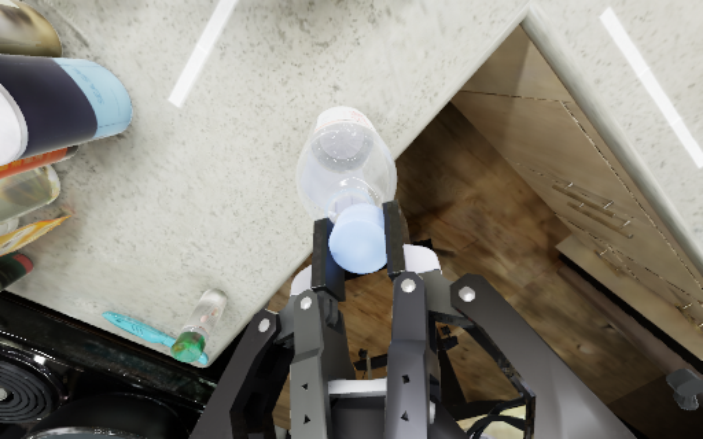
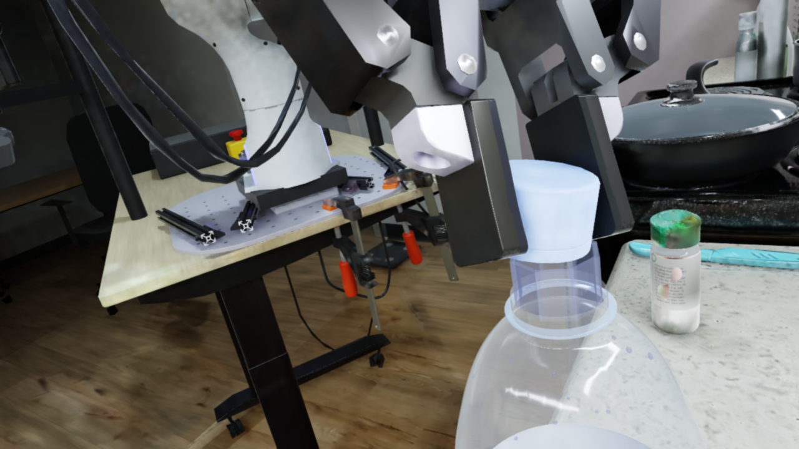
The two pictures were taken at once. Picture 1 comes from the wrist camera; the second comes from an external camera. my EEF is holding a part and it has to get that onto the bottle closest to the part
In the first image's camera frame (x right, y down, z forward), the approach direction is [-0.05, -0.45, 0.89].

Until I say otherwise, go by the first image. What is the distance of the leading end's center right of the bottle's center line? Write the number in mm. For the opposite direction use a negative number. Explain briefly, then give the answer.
Leading end at [364, 230], bottle at [351, 226]
Gap along the axis ≈ 5.7 mm
Pushed straight on, it lands at [363, 225]
Its miss has a component of 11.5 px right
Scale that way ≈ 1.86 px/mm
Offset = 11.5 / 1.86 = 6.2 mm
Answer: 6.2
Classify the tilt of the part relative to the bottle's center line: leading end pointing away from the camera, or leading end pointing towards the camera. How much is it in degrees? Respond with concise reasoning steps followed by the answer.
Leading end at [364, 230]
10 mm back along its center line: [361, 239]
If it were straight, that would be at [366, 240]
The difference has a component of 1.2 px towards the camera
At about 1.75 px/mm, that's 1.2 / 1.75 = 0.7 mm
Its back end leans asin(0.7 / 10) = 4° that way, so its leading end points away from the camera
Answer: away, 4°
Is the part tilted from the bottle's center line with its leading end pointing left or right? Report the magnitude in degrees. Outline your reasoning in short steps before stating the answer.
Leading end at [364, 230]
10 mm back along its center line: [361, 239]
If it were straight, that would be at [366, 240]
The difference has a component of 4.2 px left
At about 2.05 px/mm, that's 4.2 / 2.05 = 2.0 mm
Its back end leans asin(2.0 / 10) = 12° that way, so its leading end points right
Answer: right, 12°
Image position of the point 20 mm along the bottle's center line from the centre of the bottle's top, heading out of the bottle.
[354, 246]
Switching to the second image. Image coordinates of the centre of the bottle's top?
[553, 251]
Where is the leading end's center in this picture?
[531, 239]
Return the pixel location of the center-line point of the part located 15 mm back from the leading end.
[537, 185]
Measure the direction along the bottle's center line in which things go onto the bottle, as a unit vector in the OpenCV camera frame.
[0.20, 0.92, 0.35]
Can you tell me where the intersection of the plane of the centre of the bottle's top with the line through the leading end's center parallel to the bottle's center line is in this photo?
[533, 258]
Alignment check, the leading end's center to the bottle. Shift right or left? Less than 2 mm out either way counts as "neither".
right
